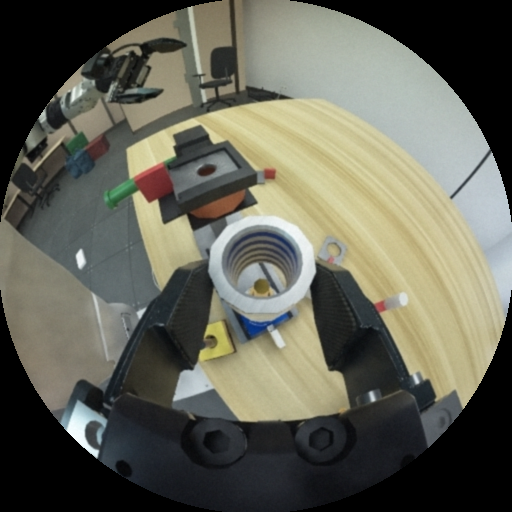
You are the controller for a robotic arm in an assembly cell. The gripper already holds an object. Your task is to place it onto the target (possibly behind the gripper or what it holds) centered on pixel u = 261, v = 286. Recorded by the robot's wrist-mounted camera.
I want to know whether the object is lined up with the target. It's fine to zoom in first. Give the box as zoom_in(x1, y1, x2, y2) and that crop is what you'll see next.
zoom_in(190, 230, 320, 360)
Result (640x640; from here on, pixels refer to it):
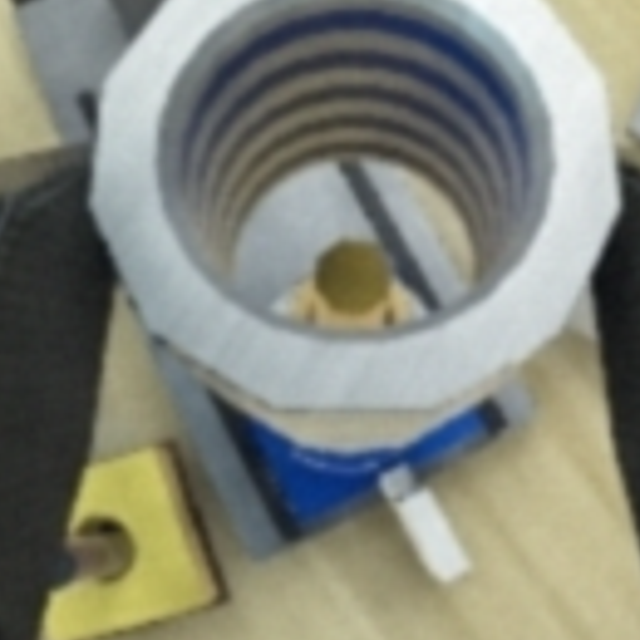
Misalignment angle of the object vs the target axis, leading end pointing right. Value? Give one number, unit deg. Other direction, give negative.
1.0
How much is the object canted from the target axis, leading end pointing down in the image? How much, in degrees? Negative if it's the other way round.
0.7
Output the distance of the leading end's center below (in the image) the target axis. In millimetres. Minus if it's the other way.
2.7
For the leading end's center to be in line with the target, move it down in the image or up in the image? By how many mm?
2.7 mm up
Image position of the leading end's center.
(354, 274)
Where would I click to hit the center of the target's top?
(353, 276)
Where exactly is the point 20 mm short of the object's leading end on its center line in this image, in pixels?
(354, 228)
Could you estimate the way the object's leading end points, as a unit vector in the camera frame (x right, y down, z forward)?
[0.03, 0.41, 0.91]
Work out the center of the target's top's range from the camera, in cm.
12.9 cm
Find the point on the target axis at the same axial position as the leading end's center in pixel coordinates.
(355, 255)
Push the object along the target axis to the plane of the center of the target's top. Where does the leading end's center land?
(352, 294)
